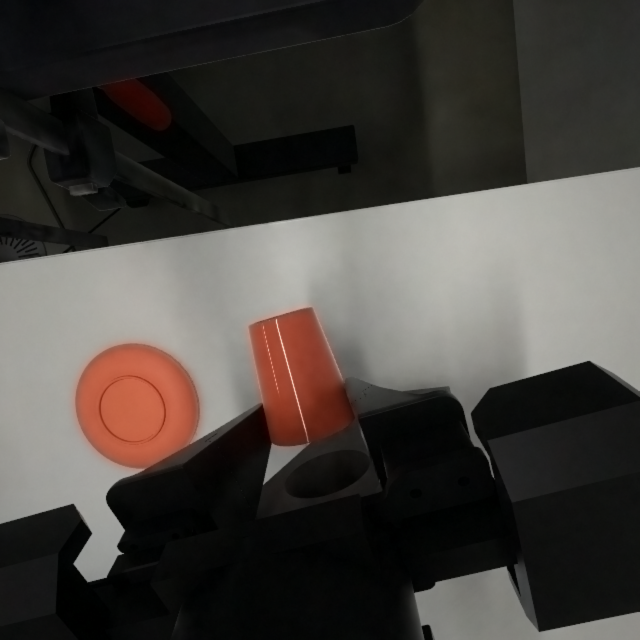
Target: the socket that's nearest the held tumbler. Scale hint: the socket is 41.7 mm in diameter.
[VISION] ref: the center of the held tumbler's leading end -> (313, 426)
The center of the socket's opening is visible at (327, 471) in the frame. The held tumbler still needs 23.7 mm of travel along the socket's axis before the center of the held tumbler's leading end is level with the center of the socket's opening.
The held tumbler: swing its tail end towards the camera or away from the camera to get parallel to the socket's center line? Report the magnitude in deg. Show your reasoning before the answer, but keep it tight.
If it were straight, the held tumbler would be seen about 72° from end-on
It's seen about 73° from end-on
Its tail end leans 73 - 72 = 1° away from the camera, so its leading end points towards the camera
=> towards, 1 degree
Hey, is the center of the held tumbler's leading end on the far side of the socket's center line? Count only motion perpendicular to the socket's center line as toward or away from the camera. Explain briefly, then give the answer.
Leading end at (313, 426), socket at (327, 471)
Gap along the axis ≈ 23.7 mm
Pushed straight in, it lands at (328, 473)
Its miss has a component of 2.3 px towards the camera
Scale that way ≈ 0.96 px/mm
Offset = 2.3 / 0.96 = 2.4 mm
=> no
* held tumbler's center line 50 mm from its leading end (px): (282, 322)
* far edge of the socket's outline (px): (321, 454)
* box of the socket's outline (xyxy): [284, 449, 369, 498]
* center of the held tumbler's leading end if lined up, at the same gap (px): (312, 424)
